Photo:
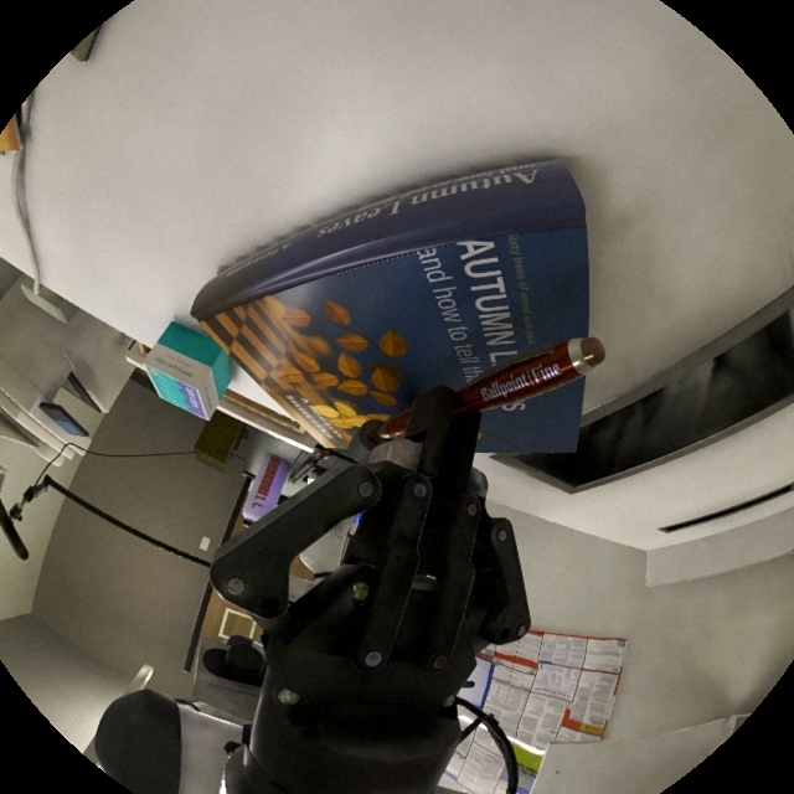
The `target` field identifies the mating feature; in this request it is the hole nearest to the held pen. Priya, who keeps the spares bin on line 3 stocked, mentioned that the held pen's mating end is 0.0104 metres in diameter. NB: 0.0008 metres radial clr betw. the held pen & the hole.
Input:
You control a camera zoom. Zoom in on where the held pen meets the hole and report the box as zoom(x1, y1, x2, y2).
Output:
zoom(340, 370, 470, 500)
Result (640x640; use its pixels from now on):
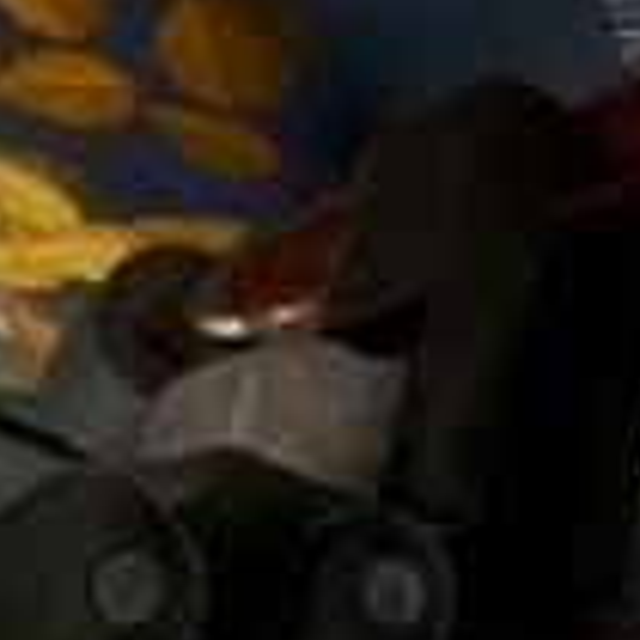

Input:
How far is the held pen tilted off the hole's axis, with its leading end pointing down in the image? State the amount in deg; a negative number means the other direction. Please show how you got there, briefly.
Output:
Leading end at (202, 313)
50 mm back along its center line: (439, 224)
If it were straight, that would be at (383, 125)
The difference has a component of 83.2 px down in the image
At about 9.6 px/mm, that's 83.2 / 9.6 = 8.7 mm
Its rear end leans asin(8.7 / 50) = 10° that way, so its leading end points up in the image
Final answer: -10

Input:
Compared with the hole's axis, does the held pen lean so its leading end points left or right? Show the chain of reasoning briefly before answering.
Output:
Leading end at (202, 313)
50 mm back along its center line: (439, 224)
If it were straight, that would be at (383, 125)
The difference has a component of 58.5 px right
At about 9.83 px/mm, that's 58.5 / 9.83 = 6.0 mm
Its rear end leans asin(6.0 / 50) = 7° that way, so its leading end points left
Final answer: Left

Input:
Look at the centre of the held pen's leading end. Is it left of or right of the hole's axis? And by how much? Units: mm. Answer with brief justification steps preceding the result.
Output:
Leading end at (202, 313), hole at (182, 325)
Gap along the axis ≈ 2.1 mm
Pushed straight in, it lands at (197, 319)
Its miss has a component of 14.1 px right
Scale that way ≈ 7.98 px/mm
Offset = 14.1 / 7.98 = 1.8 mm
Final answer: 1.8 mm right

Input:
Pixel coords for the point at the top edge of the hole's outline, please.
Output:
(184, 279)

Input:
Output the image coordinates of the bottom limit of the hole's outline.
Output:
(181, 372)

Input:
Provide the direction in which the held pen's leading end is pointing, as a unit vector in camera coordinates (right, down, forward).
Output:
[-0.48, 0.26, 0.84]

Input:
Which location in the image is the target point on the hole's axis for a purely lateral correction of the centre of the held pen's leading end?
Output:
(188, 319)
